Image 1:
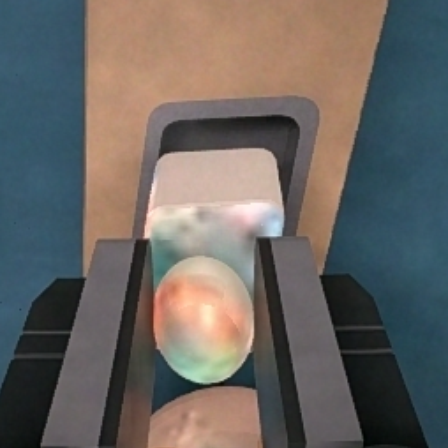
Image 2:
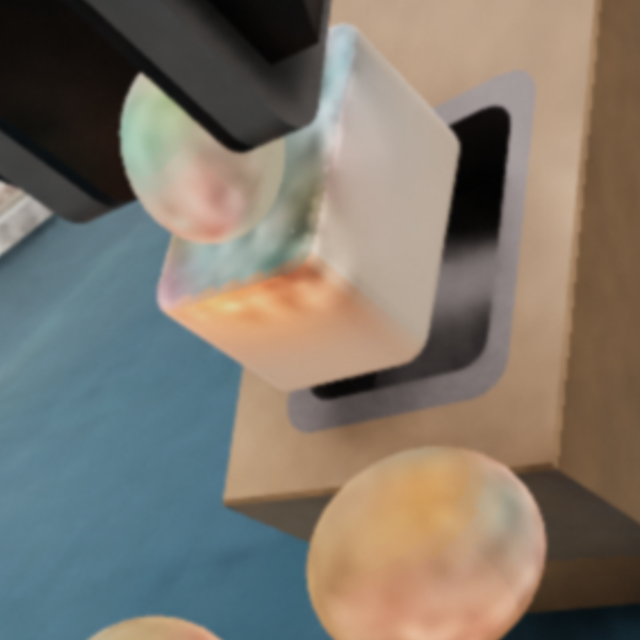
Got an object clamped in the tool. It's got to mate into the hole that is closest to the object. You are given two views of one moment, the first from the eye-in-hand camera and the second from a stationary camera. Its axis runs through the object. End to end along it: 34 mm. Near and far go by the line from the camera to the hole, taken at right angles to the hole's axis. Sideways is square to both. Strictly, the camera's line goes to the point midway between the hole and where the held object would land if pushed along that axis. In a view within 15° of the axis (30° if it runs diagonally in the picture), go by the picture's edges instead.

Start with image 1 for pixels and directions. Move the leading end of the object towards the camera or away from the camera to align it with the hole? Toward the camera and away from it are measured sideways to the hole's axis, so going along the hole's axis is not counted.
towards
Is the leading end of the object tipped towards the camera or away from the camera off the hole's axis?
away
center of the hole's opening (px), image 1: (218, 191)
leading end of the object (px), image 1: (205, 216)
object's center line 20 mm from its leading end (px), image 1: (203, 284)
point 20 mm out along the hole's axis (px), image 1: (219, 263)
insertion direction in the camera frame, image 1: [0.01, -0.55, 0.84]
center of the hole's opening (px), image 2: (406, 255)
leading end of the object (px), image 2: (370, 269)
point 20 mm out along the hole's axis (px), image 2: (289, 164)
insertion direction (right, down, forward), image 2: [0.58, 0.23, 0.78]
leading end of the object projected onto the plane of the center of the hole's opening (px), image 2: (389, 283)
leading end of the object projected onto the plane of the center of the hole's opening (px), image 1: (205, 204)
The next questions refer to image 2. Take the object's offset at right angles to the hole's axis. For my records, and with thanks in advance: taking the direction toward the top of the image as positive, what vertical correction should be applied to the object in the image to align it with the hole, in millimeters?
+4 mm
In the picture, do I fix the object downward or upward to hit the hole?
Fix it upward in the picture.
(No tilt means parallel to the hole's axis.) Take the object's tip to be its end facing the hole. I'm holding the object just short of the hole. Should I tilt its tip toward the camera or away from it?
Away from the camera.
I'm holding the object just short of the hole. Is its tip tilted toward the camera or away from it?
Toward the camera.
